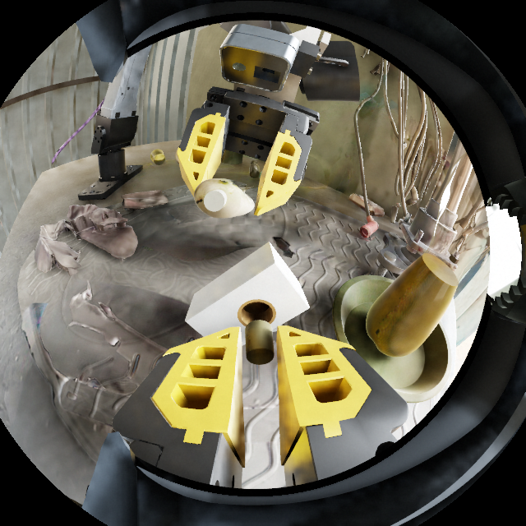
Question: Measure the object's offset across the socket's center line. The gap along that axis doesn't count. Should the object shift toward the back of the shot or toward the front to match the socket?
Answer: Toward the front
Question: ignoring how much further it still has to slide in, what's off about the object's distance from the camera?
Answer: it's too far
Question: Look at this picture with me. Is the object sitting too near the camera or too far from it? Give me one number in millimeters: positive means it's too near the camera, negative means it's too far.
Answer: -6.4 mm
